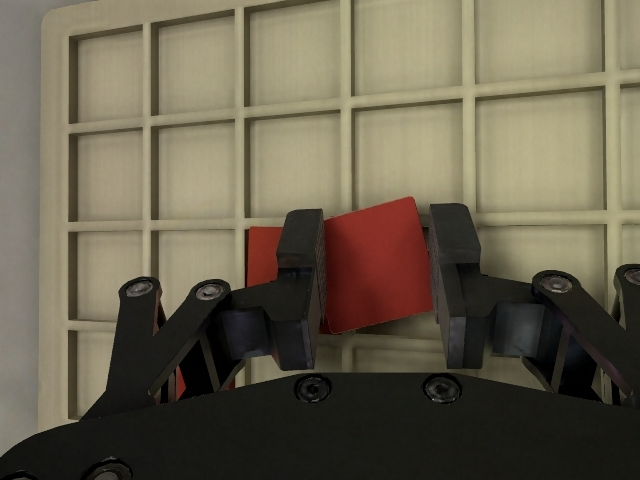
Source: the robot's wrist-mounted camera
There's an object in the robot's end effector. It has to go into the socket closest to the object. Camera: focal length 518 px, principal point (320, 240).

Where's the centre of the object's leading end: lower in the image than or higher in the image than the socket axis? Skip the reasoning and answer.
Higher

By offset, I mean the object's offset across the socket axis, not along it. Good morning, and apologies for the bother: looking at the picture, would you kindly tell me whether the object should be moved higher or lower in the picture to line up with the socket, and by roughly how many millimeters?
Lower, by 5 mm

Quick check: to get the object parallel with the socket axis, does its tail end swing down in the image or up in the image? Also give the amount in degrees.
Up, 7.5°

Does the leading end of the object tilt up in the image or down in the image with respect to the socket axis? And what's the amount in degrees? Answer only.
Up, 7.5°

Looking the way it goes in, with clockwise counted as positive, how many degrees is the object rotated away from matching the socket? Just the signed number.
-13.9

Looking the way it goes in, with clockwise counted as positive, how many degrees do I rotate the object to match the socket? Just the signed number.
+13.9

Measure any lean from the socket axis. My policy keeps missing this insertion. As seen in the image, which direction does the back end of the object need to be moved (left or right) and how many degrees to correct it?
Left, 12.2 degrees

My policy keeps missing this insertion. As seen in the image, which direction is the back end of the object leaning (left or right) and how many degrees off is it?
Right, 12.2 degrees

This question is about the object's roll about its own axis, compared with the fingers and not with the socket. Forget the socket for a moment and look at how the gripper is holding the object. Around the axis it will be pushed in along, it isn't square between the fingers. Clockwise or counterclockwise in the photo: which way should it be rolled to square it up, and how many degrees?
clockwise, 13.1 degrees

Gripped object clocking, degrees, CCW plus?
+13.1°
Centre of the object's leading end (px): (371, 264)
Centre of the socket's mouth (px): (406, 282)
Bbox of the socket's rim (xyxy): [351, 225, 465, 342]
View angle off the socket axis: 10.0°

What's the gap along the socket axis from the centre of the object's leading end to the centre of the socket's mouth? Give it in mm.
Hard to tell when looking along the axis: probably 0 to 11 mm. A look from the side would help.
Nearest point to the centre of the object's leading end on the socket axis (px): (401, 284)
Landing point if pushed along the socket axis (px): (377, 263)
